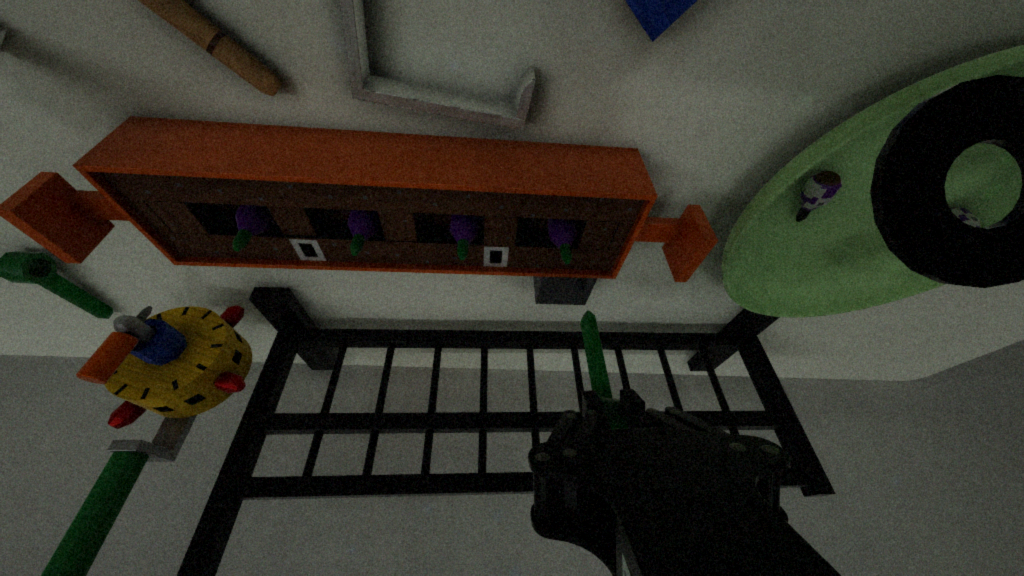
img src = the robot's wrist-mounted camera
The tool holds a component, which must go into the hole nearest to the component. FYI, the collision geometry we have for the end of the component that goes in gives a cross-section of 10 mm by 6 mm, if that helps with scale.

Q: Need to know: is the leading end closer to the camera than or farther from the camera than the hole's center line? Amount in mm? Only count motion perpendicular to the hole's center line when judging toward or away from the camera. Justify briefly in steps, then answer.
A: Leading end at (586, 312), hole at (582, 283)
Gap along the axis ≈ 22.8 mm
Pushed straight in, it lands at (581, 285)
Its miss has a component of 1.6 px farther from the camera
Scale that way ≈ 0.85 px/mm
Offset = 1.6 / 0.85 = 1.9 mm
Final answer: 1.9 mm farther

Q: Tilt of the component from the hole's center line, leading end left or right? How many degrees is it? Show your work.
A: Leading end at (586, 312)
50 mm back along its center line: (600, 383)
If it were straight, that would be at (599, 386)
The difference has a component of 0.8 px right
At about 1.79 px/mm, that's 0.8 / 1.79 = 0.4 mm
Its tail end leans asin(0.4 / 50) = 0° that way
Final answer: 0 degrees

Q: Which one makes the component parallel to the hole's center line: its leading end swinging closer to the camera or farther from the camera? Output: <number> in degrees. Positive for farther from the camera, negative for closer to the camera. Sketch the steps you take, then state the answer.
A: Leading end at (586, 312)
50 mm back along its center line: (600, 383)
If it were straight, that would be at (599, 386)
The difference has a component of 2.4 px closer to the camera
At about 0.64 px/mm, that's 2.4 / 0.64 = 3.8 mm
Its tail end leans asin(3.8 / 50) = 4° that way, so its leading end points farther from the camera
Final answer: -4

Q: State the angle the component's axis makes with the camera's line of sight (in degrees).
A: 54

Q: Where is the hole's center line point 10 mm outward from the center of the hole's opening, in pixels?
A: (584, 295)

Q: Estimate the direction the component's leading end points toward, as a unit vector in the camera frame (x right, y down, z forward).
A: [-0.02, -0.75, 0.66]
